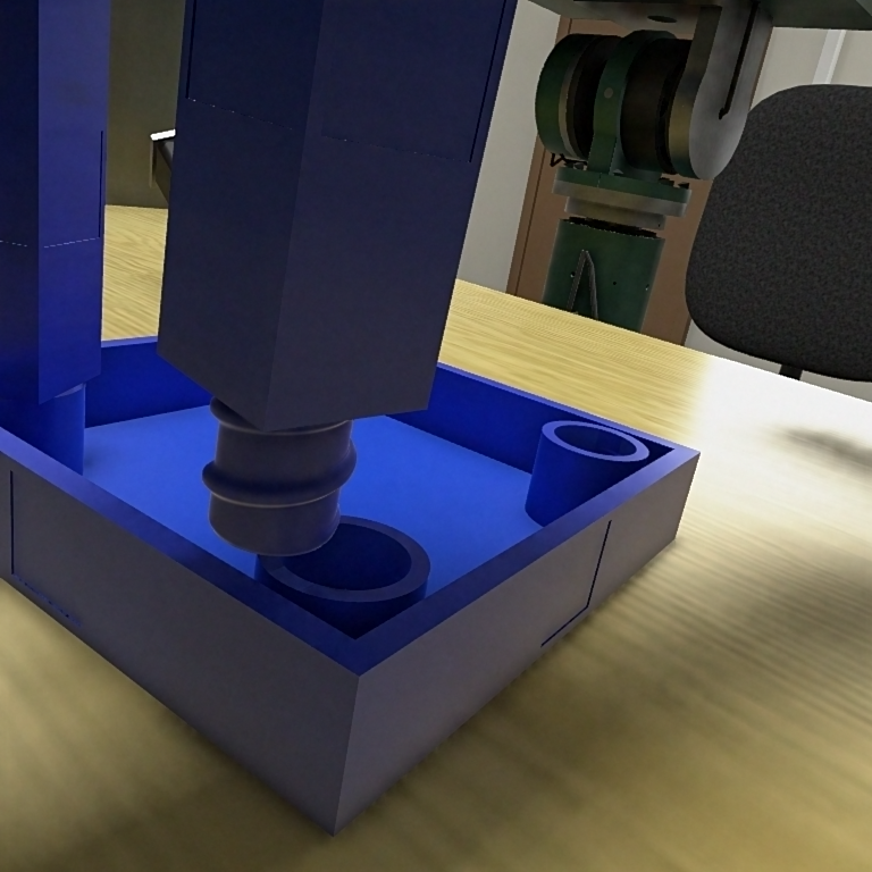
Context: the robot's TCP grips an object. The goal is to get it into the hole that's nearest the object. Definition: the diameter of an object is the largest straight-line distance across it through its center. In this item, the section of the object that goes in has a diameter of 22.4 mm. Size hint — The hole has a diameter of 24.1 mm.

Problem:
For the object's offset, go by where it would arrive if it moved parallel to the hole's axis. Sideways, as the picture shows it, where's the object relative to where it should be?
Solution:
Too far left
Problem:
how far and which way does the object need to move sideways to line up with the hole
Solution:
12.9 mm right
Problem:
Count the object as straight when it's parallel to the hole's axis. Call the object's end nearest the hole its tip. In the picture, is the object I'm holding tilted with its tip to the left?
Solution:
Yes
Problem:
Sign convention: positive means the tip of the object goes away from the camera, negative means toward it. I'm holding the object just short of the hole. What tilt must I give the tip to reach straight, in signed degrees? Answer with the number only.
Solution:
-3
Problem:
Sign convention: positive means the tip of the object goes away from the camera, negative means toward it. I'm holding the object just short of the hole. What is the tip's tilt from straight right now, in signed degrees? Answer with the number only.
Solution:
3
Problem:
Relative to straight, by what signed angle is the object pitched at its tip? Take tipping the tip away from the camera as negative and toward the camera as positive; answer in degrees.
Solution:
-3°
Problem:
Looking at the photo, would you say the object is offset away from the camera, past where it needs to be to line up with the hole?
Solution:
No
